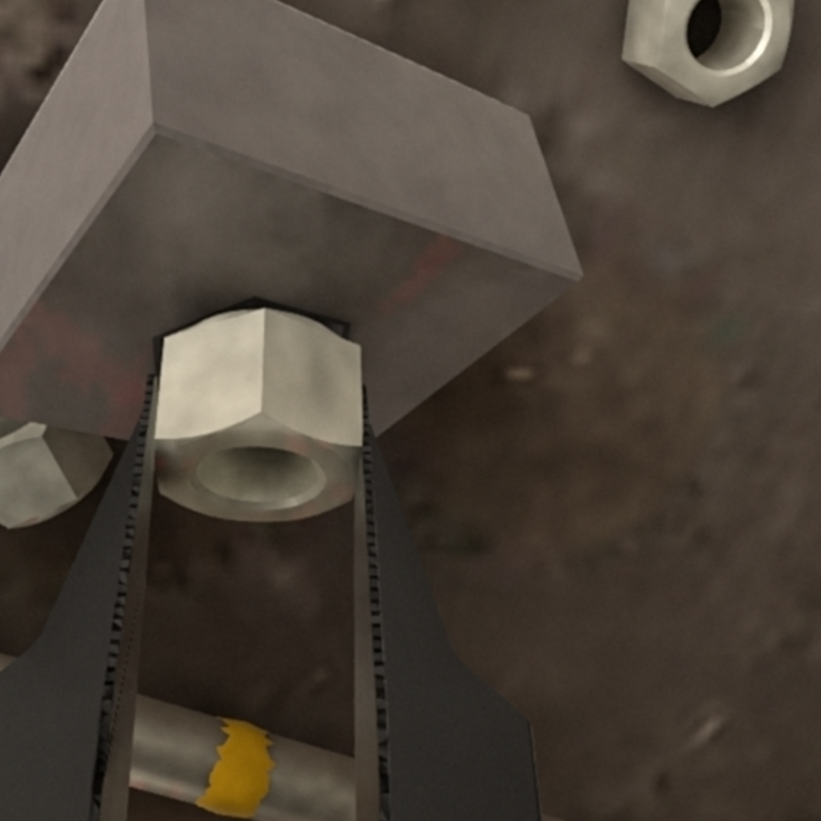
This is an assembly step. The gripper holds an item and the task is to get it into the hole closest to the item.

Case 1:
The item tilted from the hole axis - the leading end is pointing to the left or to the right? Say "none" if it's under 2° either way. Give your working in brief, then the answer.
Leading end at (261, 360)
10 mm back along its center line: (258, 444)
If it were straight, that would be at (272, 444)
The difference has a component of 13.3 px to the left
At about 10.02 px/mm, that's 13.3 / 10.02 = 1.3 mm
Its back end leans asin(1.3 / 10) = 7° that way, so its leading end points to the right
=> right

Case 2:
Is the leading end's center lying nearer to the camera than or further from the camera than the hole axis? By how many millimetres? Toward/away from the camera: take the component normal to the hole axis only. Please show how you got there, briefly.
Leading end at (261, 360), hole at (251, 361)
Gap along the axis ≈ 5.5 mm
Pushed straight in, it lands at (256, 317)
Its miss has a component of 42.6 px nearer to the camera
Scale that way ≈ 4.95 px/mm
Offset = 42.6 / 4.95 = 8.6 mm
=> nearer, 8.6 mm

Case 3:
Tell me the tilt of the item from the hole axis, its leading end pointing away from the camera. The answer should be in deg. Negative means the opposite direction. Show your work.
If it were straight, the item would be seen about 58° from end-on
It's seen about 56° from end-on
Its back end leans 58 - 56 = 2° nearer to the camera, so its leading end points further from the camera
=> +2

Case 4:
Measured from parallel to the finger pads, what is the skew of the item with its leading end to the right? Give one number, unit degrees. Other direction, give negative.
0
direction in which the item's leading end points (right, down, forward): [0.01, -0.82, 0.58]
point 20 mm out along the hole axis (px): (270, 522)
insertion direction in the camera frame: [-0.12, -0.82, 0.55]
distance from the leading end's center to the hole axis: 8.7 mm
